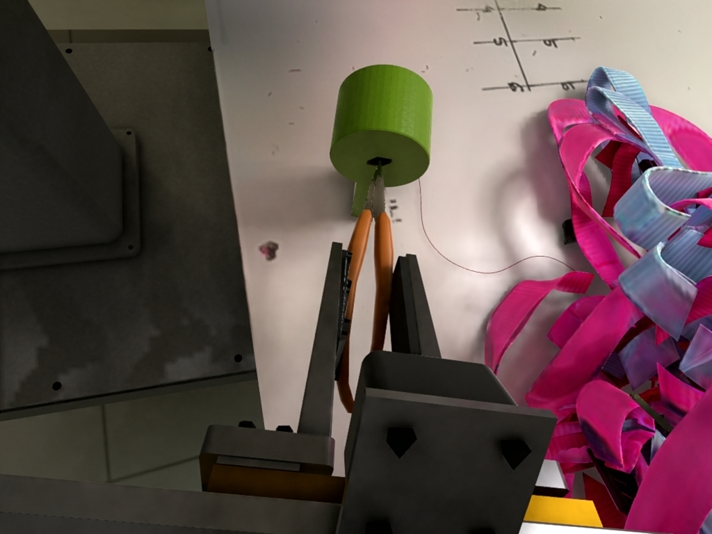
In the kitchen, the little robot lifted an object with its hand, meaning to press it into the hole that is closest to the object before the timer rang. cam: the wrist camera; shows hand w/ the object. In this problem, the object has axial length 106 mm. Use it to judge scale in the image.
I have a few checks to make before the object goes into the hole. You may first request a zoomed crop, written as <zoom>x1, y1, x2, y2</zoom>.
<zoom>330, 130, 430, 230</zoom>
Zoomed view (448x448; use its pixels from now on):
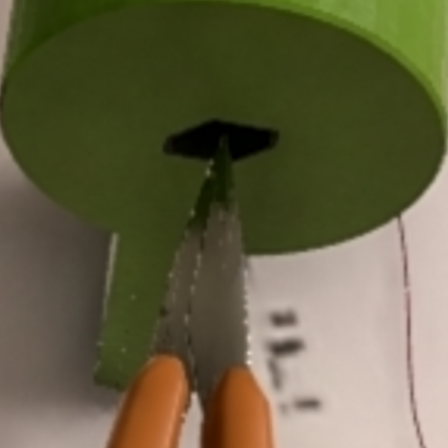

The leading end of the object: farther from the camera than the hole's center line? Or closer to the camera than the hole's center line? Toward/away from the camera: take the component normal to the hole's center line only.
Closer

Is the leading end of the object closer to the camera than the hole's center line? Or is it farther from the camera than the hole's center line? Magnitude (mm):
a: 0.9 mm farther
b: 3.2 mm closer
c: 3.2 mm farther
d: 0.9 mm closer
b

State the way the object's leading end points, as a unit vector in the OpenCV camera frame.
[0.11, -0.94, 0.32]

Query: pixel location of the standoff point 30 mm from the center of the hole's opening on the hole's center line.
[193, 413]

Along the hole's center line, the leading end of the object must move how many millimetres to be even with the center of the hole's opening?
1.0 mm

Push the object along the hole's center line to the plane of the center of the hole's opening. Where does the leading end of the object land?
[224, 123]

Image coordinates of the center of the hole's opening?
[220, 142]

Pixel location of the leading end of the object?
[223, 132]

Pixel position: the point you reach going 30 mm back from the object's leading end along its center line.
[195, 410]
